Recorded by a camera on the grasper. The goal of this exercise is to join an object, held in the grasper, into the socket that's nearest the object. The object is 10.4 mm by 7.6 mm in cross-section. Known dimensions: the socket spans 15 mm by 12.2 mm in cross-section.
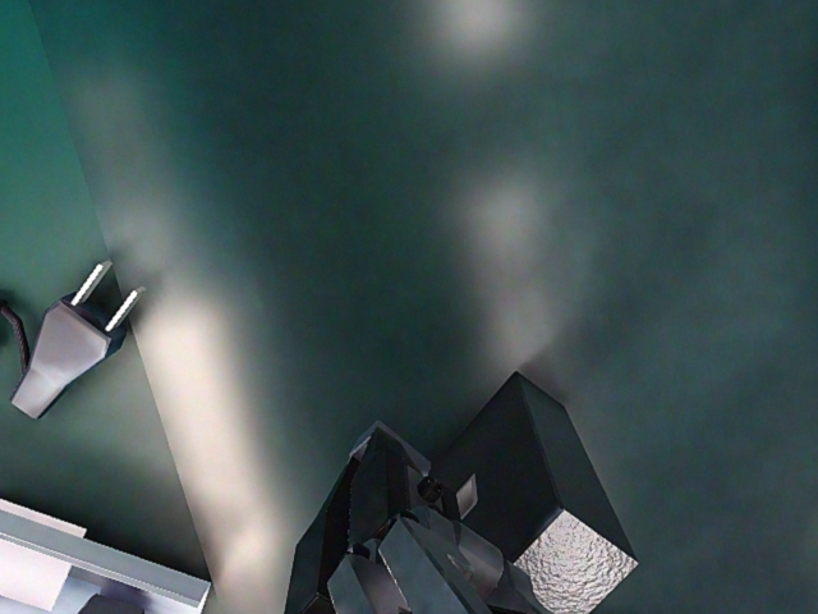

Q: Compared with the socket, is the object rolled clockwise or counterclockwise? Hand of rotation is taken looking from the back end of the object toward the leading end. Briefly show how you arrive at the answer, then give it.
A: Across its leading end, its midline runs from (406, 491) to (429, 473)
Matched to the socket, that would run from (405, 495) to (430, 469)
So it's rolled about 18° clockwise
Answer: clockwise
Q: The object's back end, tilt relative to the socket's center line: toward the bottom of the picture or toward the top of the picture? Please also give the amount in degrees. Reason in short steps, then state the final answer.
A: Leading end at (418, 482)
10 mm back along its center line: (390, 460)
If it were straight, that would be at (388, 462)
The difference has a component of 2.6 px toward the top of the picture
At about 3.78 px/mm, that's 2.6 / 3.78 = 0.7 mm
Its back end leans asin(0.7 / 10) = 4° that way, so its leading end points toward the bottom of the picture
Answer: 4° up
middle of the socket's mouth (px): (455, 510)
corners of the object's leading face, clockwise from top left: (410, 482), (433, 464), (426, 483), (403, 501)
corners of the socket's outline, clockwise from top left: (471, 479), (473, 503), (438, 541), (438, 516)
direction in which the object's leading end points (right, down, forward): [0.76, 0.64, 0.10]
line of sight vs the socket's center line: 69°
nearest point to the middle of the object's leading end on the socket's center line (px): (416, 482)
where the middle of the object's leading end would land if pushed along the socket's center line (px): (457, 510)
